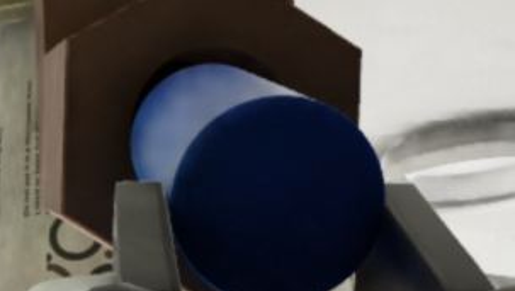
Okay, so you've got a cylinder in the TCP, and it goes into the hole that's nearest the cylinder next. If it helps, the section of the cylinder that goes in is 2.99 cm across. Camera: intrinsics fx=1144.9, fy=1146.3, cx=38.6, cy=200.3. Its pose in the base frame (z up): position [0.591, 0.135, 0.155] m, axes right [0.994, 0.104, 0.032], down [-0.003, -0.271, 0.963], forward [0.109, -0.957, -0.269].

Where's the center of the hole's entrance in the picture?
(214, 131)
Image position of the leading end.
(209, 142)
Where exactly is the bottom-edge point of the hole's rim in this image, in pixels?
(213, 215)
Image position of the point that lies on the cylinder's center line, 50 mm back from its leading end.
(263, 191)
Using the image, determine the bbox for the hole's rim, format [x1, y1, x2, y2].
[130, 47, 295, 215]
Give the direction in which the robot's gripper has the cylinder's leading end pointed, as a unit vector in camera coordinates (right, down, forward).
[-0.01, -0.19, 0.98]
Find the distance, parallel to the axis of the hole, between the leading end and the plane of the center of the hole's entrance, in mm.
Can't tell exactly when looking along the axis: roughly 0 to 11 mm. A look from the side would settle it.
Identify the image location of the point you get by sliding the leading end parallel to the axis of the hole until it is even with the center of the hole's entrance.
(202, 143)
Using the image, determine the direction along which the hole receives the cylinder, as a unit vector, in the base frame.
[0.01, -0.95, -0.31]
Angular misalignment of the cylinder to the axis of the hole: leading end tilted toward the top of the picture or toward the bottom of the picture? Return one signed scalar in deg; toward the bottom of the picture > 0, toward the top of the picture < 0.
-9
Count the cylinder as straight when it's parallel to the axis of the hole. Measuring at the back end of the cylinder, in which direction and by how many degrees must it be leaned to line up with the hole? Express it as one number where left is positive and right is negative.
-5°
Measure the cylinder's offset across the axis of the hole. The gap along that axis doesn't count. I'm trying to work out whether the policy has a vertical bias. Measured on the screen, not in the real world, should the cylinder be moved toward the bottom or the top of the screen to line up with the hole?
Top
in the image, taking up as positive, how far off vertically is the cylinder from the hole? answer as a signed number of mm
-2.3 mm
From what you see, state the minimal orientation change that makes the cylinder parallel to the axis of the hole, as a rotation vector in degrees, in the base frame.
[-9, 2, -5]
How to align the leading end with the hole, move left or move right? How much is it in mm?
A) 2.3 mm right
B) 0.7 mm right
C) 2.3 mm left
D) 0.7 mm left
A
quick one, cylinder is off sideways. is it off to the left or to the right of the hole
to the left
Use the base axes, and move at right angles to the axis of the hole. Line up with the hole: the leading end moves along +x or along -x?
+x
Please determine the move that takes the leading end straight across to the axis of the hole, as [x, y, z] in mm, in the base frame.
[2.3, 0.7, -2.2]
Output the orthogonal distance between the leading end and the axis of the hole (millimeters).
3.3 mm
